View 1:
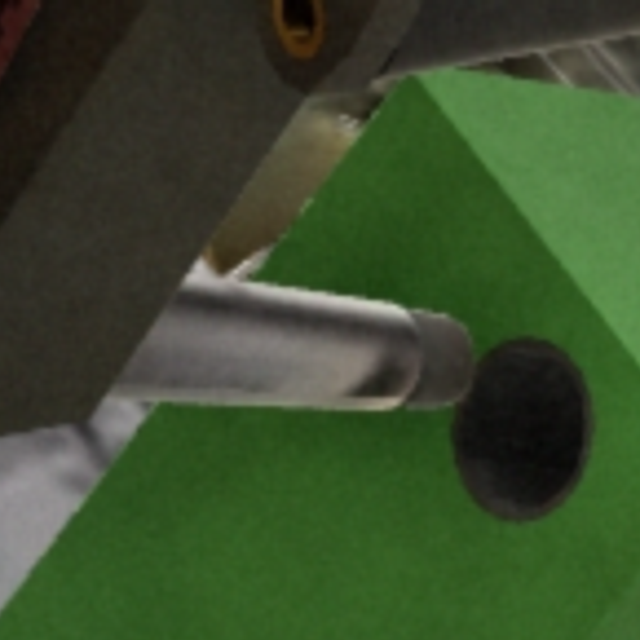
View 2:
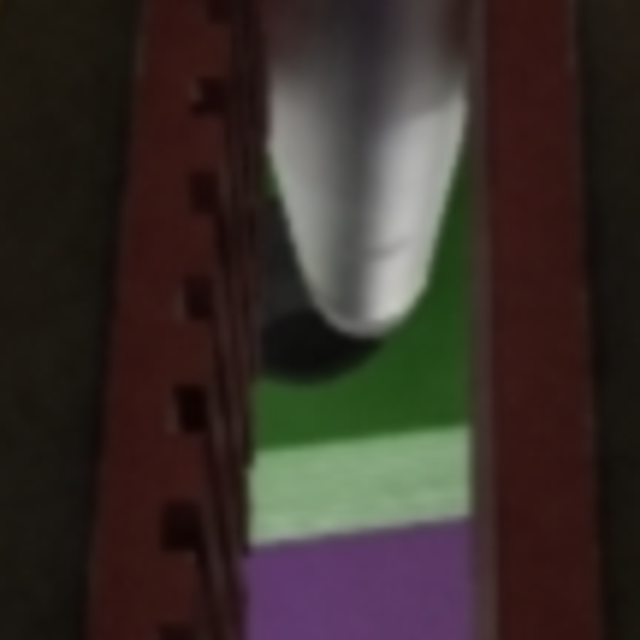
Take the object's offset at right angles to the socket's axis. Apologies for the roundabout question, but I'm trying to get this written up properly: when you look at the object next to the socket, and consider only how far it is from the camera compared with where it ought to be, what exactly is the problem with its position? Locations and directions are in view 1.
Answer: It's too far from the camera

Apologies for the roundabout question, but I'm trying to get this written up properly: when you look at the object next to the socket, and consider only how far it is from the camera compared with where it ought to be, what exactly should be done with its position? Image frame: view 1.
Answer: Move it closer to the camera

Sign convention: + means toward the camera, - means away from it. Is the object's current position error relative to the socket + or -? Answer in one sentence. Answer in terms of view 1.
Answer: The error is -.

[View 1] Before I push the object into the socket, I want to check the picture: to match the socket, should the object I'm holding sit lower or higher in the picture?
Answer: lower

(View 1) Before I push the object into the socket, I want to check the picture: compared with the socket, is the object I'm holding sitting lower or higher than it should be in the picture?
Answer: higher

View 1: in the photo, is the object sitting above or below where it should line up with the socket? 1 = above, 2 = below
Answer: 1
